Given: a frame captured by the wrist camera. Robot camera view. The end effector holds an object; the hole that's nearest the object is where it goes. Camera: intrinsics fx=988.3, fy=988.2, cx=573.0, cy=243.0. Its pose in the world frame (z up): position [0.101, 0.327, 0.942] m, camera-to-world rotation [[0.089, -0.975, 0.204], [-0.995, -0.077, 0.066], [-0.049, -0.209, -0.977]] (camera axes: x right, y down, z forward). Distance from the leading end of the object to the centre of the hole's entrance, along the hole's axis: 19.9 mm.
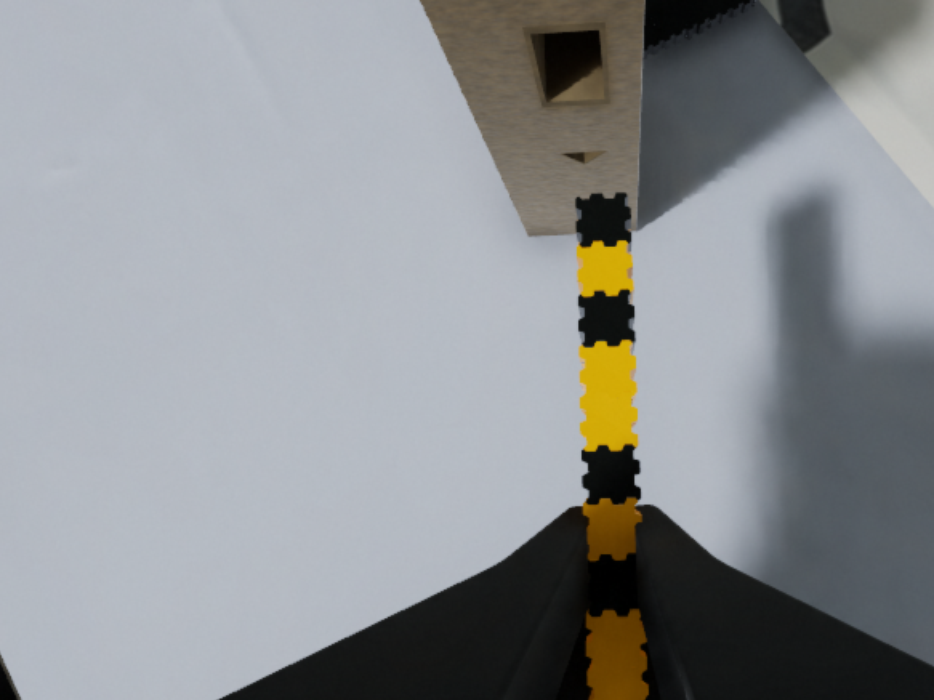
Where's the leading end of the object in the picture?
(602, 214)
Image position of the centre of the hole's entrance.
(570, 69)
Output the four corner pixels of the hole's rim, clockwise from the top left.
(530, 34), (599, 29), (604, 98), (545, 102)
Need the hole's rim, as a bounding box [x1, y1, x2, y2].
[530, 29, 604, 102]
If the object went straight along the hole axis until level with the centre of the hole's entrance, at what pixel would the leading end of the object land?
(595, 80)
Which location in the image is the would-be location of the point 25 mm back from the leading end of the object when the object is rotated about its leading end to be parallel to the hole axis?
(610, 394)
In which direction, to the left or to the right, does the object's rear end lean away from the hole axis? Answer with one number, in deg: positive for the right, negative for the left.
-1
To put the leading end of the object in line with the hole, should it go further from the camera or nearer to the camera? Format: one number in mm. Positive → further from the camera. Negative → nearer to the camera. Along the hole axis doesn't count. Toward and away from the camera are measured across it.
-4.6
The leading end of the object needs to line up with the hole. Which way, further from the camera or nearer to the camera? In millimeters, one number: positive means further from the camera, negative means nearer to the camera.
-4.6
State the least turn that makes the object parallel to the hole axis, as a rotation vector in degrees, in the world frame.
[0, 0, 1]
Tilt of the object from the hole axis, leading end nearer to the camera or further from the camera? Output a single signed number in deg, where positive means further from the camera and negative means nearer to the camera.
0
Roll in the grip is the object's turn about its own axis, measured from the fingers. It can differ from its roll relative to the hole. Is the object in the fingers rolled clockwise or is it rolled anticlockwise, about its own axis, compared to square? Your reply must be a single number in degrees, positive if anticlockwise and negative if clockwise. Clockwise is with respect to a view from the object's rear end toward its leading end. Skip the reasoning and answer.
-1
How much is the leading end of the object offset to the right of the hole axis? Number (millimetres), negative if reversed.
3.6
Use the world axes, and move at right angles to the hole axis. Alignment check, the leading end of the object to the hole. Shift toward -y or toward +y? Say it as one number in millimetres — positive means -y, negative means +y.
-3.4
